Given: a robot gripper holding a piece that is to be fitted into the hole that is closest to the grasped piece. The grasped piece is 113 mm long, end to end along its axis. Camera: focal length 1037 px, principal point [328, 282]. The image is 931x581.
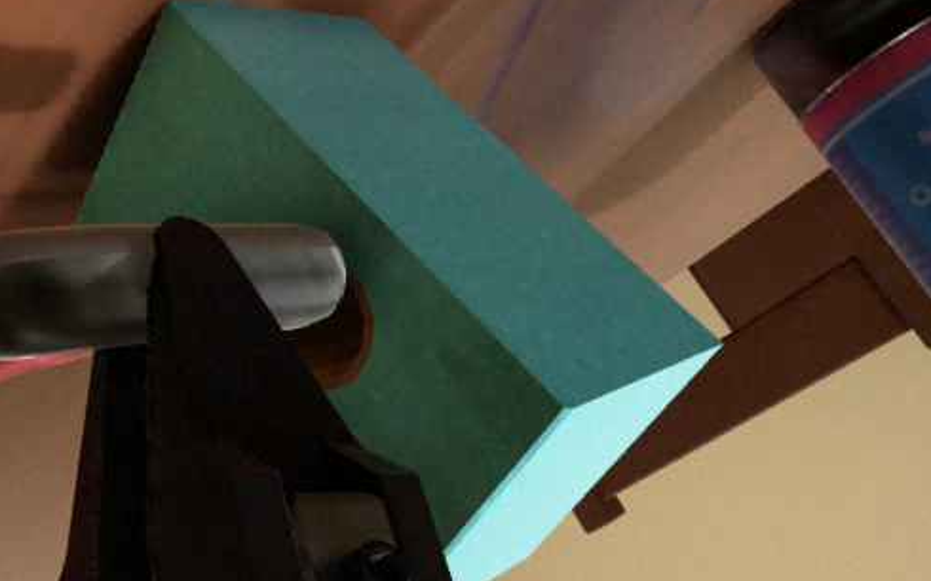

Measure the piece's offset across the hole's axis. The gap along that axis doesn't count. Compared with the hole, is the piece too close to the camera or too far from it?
Too close

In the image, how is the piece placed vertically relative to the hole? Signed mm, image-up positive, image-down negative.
+6 mm

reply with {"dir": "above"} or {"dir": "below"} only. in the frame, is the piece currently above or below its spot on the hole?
{"dir": "above"}

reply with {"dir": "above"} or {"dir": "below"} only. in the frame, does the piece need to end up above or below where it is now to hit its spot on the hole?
{"dir": "below"}

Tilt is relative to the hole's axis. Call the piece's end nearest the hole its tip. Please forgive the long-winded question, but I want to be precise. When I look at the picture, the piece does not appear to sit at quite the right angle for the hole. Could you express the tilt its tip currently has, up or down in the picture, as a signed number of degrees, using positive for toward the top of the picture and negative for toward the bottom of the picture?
-5°

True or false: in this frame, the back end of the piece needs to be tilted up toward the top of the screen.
False

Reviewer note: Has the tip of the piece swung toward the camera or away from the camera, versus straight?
The tip has swung 3° toward the camera.

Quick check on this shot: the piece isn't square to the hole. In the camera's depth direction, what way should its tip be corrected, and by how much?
Away from the camera, 3°

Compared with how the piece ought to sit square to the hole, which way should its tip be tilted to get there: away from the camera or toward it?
Away from the camera
